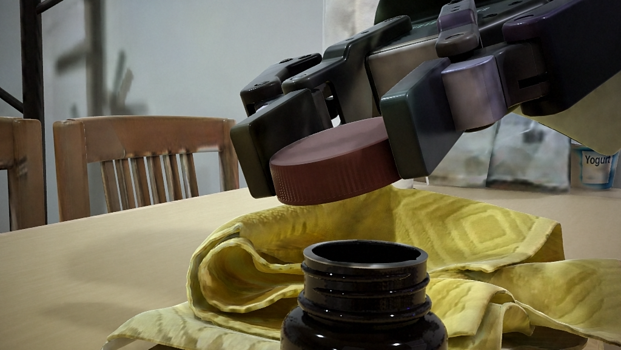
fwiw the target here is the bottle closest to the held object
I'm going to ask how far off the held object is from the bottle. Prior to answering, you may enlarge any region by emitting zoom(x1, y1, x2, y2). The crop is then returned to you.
zoom(220, 40, 490, 310)
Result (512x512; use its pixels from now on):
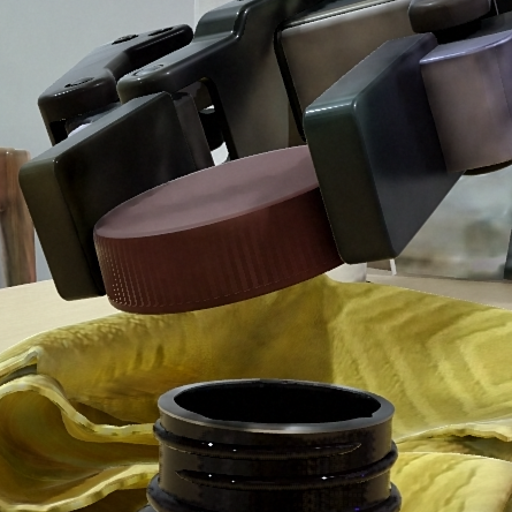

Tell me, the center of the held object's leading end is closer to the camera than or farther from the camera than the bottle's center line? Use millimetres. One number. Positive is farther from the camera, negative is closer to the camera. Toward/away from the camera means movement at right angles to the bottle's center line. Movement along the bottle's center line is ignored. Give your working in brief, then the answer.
Bottom at (248, 258), bottle at (275, 401)
Gap along the axis ≈ 21.5 mm
Pushed straight on, it lands at (245, 406)
Its miss has a component of 6.8 px closer to the camera
Scale that way ≈ 1.44 px/mm
Offset = 6.8 / 1.44 = 4.7 mm
So: -4.7

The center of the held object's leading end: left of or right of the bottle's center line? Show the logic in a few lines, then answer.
Bottom at (248, 258), bottle at (275, 401)
Gap along the axis ≈ 21.5 mm
Pushed straight on, it lands at (245, 406)
Its miss has a component of 30.3 px left
Scale that way ≈ 6.85 px/mm
Offset = 30.3 / 6.85 = 4.4 mm
So: left

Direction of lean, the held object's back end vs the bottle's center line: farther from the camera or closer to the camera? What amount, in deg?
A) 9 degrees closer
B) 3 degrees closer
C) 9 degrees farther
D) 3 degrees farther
A

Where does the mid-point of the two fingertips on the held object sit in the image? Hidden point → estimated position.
(191, 216)

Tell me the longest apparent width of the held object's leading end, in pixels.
292 px

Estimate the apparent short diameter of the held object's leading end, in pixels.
72 px

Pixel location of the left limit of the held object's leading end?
(110, 295)

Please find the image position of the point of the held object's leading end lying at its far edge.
(244, 225)

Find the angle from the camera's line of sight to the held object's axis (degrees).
76 degrees

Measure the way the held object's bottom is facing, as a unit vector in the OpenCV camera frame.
[0.28, 0.93, 0.23]

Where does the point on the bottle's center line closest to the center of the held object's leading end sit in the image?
(279, 255)
